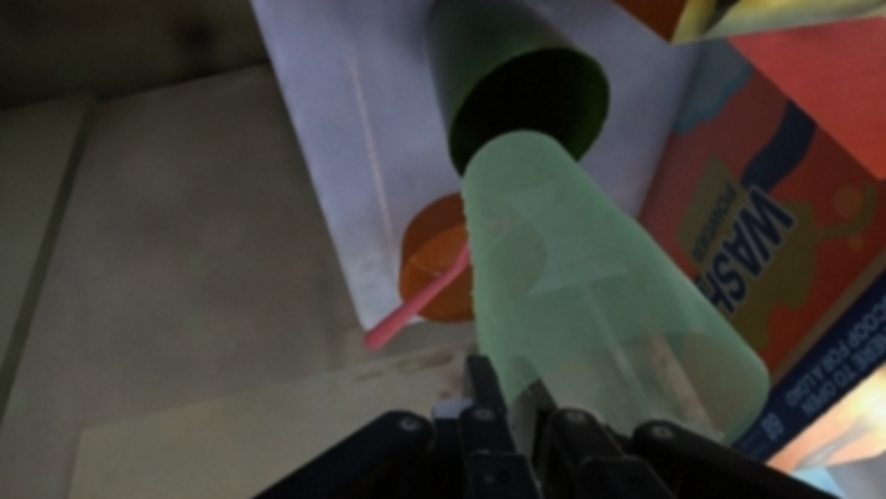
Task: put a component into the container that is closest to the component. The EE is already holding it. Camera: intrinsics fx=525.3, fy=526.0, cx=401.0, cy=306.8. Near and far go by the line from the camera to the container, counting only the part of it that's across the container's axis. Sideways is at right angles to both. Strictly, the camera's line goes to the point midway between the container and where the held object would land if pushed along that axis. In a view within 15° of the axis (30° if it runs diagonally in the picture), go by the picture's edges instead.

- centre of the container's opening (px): (528, 128)
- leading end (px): (514, 180)
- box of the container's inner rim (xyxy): [451, 48, 607, 191]
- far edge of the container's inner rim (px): (552, 178)
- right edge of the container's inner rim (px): (605, 81)
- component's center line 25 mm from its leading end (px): (526, 207)
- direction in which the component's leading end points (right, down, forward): [-0.07, -0.67, 0.74]
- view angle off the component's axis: 33 degrees
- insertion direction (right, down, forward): [-0.18, -0.78, 0.60]
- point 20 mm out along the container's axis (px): (543, 153)
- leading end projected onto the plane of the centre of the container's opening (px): (509, 170)
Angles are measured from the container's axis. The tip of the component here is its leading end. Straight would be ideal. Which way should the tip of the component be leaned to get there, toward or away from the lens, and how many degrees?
Toward the lens, 12°
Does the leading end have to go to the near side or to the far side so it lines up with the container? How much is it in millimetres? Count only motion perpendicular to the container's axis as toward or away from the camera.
18 mm to the near side
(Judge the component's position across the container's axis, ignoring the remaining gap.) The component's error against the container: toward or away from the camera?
Away
